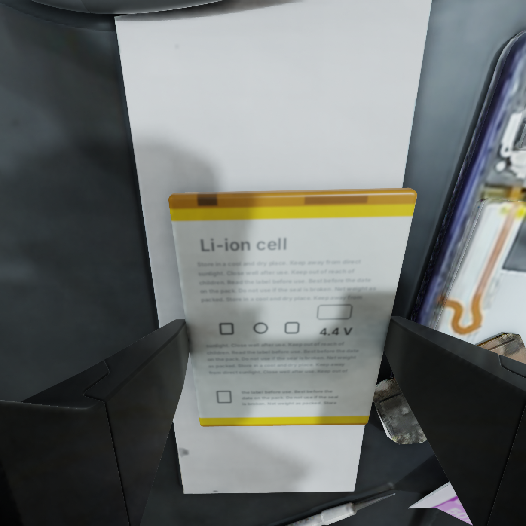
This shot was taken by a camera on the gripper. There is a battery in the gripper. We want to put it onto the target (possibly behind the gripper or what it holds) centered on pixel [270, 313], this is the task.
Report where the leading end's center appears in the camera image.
(286, 325)

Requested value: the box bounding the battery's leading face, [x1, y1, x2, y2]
[170, 186, 412, 418]

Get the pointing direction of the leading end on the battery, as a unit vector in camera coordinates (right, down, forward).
[0.00, -0.47, 0.88]

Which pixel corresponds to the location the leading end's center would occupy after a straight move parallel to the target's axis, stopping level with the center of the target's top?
(279, 290)

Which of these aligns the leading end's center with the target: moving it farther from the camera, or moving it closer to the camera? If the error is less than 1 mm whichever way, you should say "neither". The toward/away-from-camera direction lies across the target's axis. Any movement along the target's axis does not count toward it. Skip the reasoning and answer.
farther

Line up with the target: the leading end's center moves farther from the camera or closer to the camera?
farther

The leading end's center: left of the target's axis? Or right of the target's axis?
right

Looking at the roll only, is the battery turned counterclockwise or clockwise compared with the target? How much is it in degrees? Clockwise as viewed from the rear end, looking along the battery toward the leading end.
0 deg

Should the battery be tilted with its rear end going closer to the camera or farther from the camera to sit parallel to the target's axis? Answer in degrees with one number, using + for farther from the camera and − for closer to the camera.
-5

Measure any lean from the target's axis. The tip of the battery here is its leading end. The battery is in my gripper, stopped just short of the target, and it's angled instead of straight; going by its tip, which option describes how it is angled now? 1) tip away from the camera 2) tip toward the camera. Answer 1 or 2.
2

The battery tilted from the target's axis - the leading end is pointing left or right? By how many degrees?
right, 1 deg

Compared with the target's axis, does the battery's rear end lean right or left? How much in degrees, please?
left, 1 deg

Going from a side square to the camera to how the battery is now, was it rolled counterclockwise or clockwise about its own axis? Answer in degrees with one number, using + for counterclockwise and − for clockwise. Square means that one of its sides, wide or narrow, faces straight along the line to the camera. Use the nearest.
-8
